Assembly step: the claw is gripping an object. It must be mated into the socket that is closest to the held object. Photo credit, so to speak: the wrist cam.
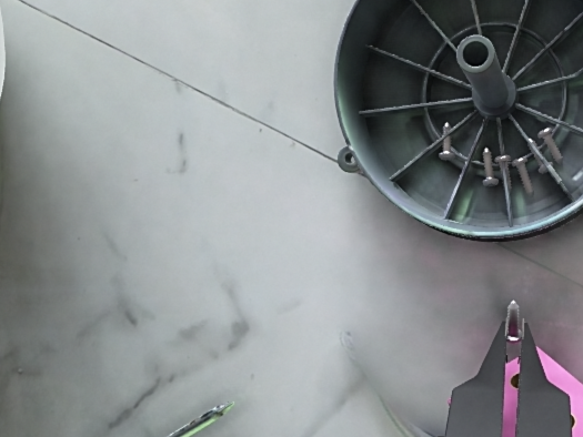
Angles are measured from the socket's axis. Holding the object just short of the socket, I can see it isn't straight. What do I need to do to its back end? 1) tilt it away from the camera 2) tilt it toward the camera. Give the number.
1
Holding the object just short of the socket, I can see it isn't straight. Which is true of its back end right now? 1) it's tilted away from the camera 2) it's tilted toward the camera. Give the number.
2
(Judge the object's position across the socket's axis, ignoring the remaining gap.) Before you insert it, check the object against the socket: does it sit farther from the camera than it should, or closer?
Farther
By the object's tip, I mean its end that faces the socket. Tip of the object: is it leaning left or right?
Left.
